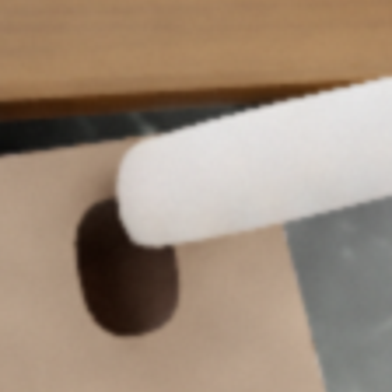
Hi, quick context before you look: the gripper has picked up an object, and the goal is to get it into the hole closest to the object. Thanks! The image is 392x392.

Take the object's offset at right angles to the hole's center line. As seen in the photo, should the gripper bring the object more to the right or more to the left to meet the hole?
It should bring it more to the right.
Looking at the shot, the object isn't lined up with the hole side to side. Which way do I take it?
Right
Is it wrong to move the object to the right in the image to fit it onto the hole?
No
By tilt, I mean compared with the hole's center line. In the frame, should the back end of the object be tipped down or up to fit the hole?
up
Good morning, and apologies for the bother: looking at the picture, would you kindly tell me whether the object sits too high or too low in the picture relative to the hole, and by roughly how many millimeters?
Too high, by 7.4 mm
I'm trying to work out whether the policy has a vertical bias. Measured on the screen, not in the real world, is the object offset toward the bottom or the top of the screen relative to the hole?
Top
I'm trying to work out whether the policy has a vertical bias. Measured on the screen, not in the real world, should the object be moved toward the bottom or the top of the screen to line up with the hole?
Bottom
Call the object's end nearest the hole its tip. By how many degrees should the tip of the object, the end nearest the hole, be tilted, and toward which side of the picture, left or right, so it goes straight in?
14° to the right
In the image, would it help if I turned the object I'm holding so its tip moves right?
Yes
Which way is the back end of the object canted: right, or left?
It's canted right.
